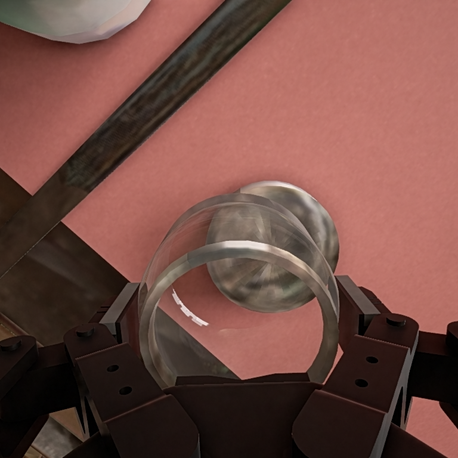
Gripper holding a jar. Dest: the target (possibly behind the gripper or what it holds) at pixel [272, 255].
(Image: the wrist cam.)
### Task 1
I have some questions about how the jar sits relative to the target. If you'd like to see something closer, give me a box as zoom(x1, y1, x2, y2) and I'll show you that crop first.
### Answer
zoom(90, 150, 310, 370)
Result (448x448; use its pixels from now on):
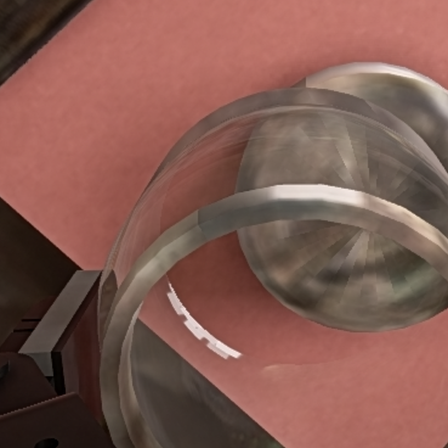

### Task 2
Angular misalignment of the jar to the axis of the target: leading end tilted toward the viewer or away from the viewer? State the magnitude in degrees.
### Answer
1° toward

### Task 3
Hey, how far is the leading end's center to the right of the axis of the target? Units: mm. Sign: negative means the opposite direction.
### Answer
-18.0

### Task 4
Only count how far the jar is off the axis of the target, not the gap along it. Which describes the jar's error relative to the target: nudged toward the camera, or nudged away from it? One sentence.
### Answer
It's nudged away from the camera.

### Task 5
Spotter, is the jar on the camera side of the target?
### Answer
No

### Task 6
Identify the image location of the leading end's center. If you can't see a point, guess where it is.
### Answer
(300, 240)

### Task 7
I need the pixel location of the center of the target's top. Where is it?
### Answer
(371, 215)

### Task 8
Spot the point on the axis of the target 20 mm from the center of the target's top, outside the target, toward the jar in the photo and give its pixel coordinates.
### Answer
(379, 245)

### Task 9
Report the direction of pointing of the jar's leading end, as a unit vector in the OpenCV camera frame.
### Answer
[0.02, -0.28, 0.96]

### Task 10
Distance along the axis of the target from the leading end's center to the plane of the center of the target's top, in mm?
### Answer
7.1 mm

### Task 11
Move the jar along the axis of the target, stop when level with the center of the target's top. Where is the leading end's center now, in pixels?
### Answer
(300, 230)
